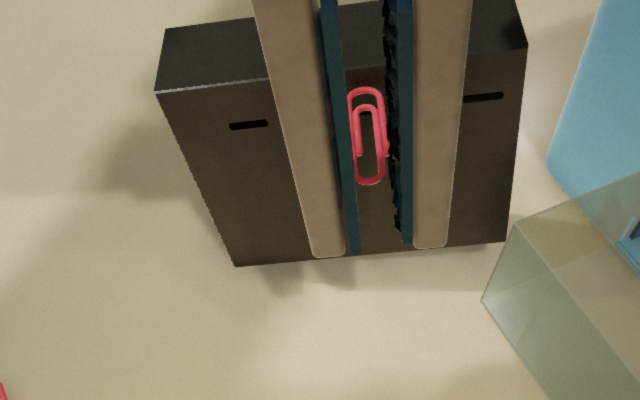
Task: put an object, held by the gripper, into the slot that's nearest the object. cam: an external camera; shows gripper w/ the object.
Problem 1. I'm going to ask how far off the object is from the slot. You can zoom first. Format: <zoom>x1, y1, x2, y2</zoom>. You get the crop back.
<zoom>260, 30, 460, 230</zoom>
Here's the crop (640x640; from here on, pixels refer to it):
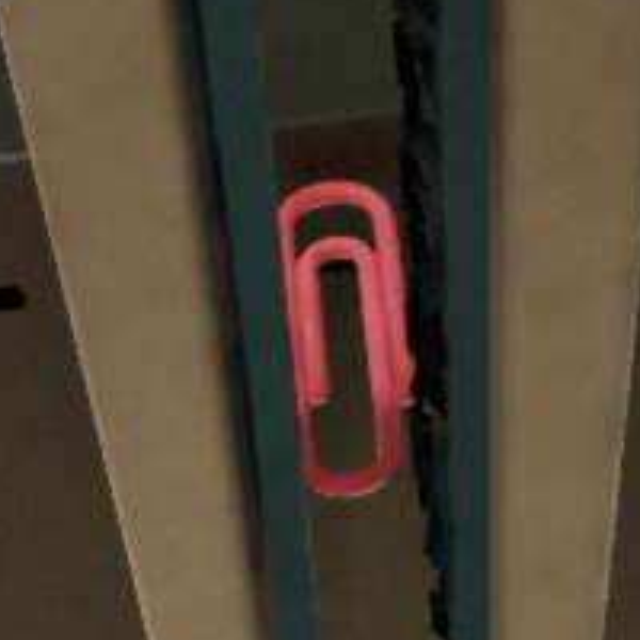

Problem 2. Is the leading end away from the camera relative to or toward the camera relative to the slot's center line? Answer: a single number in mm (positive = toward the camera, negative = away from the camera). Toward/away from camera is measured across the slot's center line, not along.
+8.1

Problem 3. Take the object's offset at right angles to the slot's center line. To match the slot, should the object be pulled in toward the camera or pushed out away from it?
Pushed out

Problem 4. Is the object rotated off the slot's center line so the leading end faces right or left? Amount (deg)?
left, 1 deg

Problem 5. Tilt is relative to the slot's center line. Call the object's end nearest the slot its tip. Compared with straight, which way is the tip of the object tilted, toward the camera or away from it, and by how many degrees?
Away from the camera, 4°

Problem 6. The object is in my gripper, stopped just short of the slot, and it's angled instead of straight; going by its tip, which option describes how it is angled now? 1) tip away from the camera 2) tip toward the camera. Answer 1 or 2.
1

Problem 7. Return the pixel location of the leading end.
(328, 185)

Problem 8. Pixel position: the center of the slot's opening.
(331, 260)

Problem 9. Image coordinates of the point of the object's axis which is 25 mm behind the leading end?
(356, 440)

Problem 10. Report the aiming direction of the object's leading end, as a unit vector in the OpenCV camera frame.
[-0.03, -0.74, 0.67]

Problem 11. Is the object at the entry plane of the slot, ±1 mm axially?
yes

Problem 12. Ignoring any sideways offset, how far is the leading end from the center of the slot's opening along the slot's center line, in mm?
0.7 mm

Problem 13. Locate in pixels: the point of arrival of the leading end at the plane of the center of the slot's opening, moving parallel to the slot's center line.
(328, 178)

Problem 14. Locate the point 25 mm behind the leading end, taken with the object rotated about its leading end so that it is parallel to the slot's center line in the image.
(350, 459)

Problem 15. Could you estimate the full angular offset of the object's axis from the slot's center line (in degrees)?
4 deg
